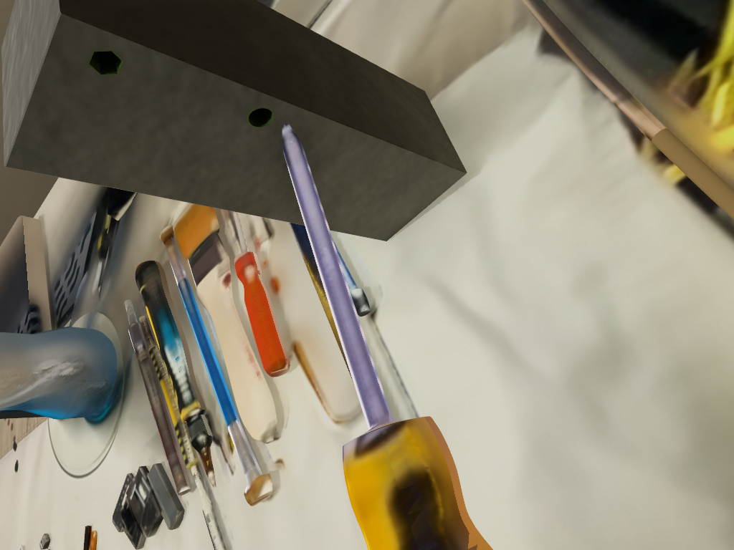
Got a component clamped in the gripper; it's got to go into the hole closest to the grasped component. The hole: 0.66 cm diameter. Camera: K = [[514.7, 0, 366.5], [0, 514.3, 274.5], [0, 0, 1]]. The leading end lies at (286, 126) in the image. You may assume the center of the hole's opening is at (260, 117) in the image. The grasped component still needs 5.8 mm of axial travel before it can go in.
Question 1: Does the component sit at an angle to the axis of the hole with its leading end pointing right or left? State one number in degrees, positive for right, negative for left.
1
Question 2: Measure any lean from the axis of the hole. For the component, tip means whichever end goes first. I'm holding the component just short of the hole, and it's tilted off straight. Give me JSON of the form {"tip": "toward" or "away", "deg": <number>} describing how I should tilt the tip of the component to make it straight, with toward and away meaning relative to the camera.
{"tip": "away", "deg": 3}
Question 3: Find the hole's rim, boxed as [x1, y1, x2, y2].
[248, 108, 273, 127]
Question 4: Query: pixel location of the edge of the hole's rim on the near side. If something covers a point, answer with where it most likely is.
(257, 108)
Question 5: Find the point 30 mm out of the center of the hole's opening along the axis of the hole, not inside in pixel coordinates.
(289, 206)
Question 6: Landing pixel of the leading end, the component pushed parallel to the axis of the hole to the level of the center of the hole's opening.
(280, 111)
